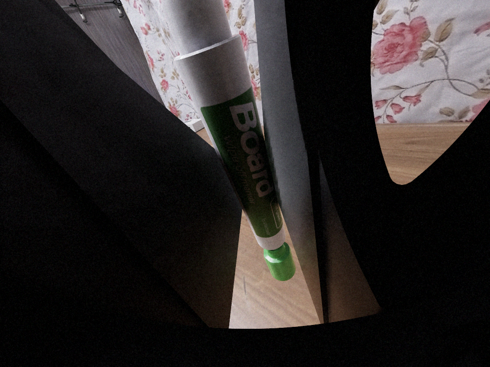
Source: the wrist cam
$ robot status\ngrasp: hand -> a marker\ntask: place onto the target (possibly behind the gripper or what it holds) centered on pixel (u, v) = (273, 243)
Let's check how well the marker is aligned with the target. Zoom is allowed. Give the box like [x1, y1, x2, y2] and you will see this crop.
[220, 180, 320, 280]
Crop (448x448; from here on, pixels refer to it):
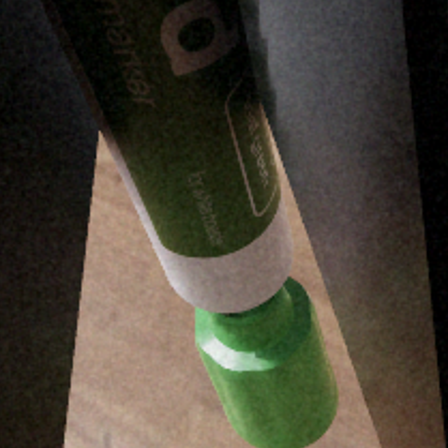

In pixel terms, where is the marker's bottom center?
x=228, y=252

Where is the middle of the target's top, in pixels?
x=241, y=286

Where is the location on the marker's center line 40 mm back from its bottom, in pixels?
x=157, y=44

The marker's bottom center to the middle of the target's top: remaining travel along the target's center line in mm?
4.6 mm

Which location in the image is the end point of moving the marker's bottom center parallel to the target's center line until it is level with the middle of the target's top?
x=236, y=274

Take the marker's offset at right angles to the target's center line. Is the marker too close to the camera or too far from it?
Too far

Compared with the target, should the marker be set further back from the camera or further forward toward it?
Further forward

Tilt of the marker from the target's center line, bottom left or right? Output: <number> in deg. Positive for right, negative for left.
-1

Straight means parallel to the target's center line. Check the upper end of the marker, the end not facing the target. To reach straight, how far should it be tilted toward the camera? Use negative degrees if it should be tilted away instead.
-8°

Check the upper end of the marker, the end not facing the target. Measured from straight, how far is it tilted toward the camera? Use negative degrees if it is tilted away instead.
8°
